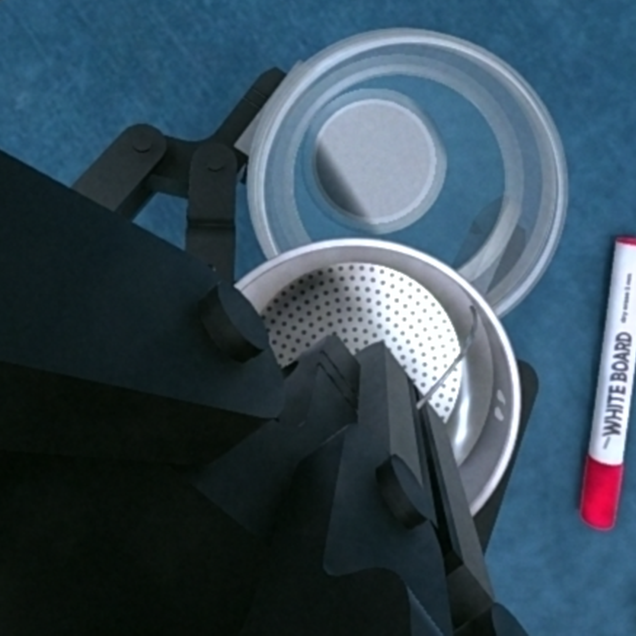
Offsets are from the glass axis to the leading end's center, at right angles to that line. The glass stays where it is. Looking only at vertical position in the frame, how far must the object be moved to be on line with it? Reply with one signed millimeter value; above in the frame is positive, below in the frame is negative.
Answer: +30 mm
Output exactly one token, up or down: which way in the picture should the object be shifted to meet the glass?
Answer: up
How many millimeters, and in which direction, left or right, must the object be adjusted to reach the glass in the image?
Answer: 12 mm, right
